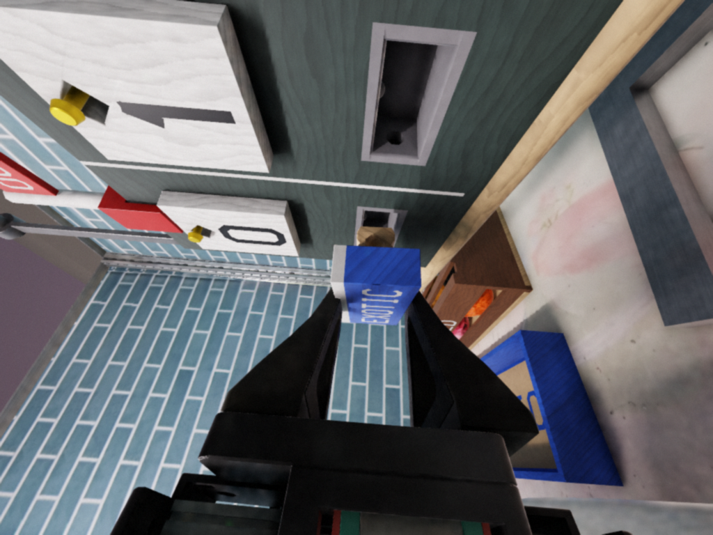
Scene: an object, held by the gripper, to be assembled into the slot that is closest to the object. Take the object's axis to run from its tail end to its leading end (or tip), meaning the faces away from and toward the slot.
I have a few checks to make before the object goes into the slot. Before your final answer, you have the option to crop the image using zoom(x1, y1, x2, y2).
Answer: zoom(230, 120, 470, 360)
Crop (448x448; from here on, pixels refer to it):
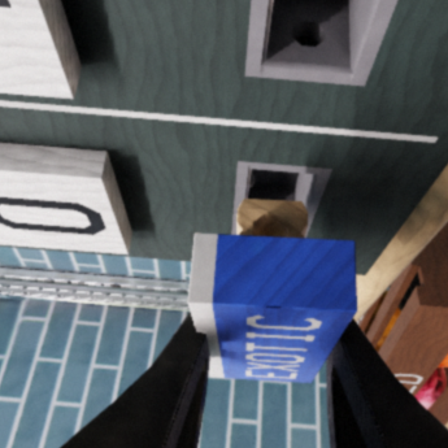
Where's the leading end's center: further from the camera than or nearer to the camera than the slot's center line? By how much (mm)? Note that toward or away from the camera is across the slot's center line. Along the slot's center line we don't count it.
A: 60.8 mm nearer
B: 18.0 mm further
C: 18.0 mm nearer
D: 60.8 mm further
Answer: C
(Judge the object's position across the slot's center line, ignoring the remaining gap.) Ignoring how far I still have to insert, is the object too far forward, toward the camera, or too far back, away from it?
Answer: It's too far forward.
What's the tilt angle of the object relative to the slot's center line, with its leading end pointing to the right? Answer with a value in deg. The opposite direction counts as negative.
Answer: 0
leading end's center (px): [269, 232]
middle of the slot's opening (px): [275, 207]
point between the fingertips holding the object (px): [267, 330]
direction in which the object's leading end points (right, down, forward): [0.06, -0.92, 0.38]
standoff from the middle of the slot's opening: 18.8 mm
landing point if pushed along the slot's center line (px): [271, 177]
